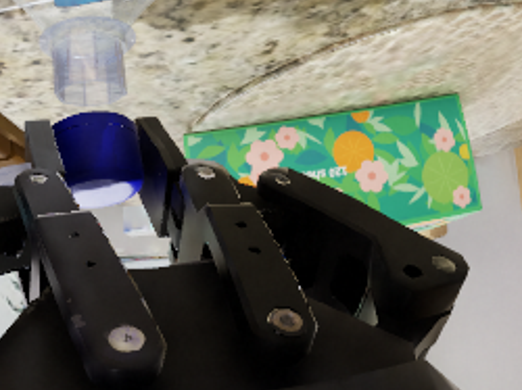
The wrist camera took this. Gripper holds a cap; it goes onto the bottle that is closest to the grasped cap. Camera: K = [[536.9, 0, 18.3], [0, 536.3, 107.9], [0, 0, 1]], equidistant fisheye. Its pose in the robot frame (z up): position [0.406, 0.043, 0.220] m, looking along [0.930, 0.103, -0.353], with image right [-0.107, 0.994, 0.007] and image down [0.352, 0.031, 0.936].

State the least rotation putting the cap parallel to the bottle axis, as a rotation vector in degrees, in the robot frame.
[0, 11, 0]
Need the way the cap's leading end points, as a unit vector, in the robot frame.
[0.19, 0.00, -0.98]
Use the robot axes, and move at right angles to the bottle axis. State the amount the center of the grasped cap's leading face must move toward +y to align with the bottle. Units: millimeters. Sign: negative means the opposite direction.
-0.1
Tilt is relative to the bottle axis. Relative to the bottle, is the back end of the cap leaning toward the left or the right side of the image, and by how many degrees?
Toward the right side, 3 degrees
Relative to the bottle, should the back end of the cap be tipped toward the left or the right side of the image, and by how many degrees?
Toward the left side, 3 degrees
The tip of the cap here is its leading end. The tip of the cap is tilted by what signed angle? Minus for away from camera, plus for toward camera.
-11°
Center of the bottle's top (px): (91, 94)
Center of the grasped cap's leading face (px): (91, 134)
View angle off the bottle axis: 68 degrees
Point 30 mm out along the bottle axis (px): (95, 185)
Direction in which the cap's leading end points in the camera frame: [-0.03, -0.85, 0.52]
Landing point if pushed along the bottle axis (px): (89, 97)
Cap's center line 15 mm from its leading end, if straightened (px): (93, 180)
